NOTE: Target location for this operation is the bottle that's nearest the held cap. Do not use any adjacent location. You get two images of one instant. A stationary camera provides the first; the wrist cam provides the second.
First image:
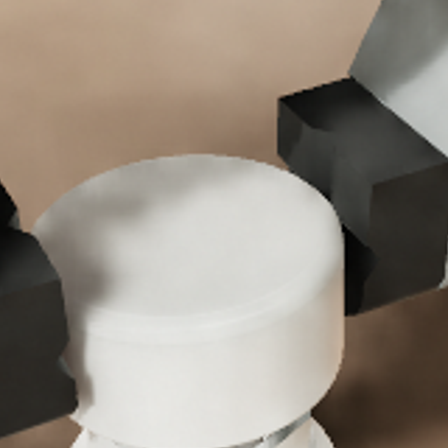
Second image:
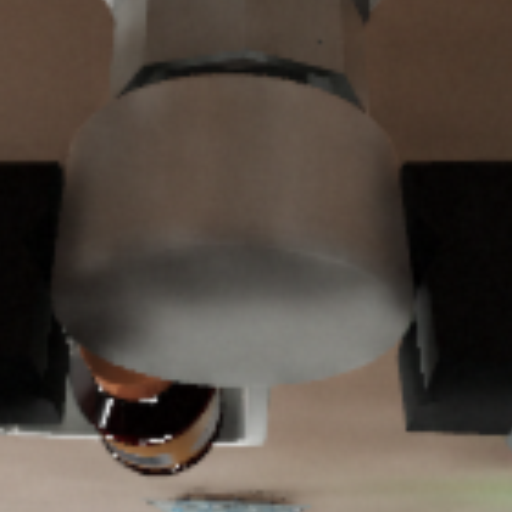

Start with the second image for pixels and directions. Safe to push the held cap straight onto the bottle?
Not yet. Tilt the held cap's back end 9° farther from the camera, pivoting on its leading end. Then slide it straight on.
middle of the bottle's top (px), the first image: (199, 383)
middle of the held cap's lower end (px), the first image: (194, 349)
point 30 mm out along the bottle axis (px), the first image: (192, 150)
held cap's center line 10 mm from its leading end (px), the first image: (186, 267)
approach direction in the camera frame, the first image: [-0.01, 0.70, 0.71]
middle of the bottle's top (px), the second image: (237, 114)
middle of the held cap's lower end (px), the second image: (231, 171)
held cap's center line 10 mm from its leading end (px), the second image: (230, 274)
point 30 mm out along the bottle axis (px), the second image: (232, 466)
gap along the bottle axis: 6 mm
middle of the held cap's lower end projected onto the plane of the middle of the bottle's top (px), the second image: (232, 115)
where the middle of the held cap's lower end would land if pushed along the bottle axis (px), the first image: (195, 386)
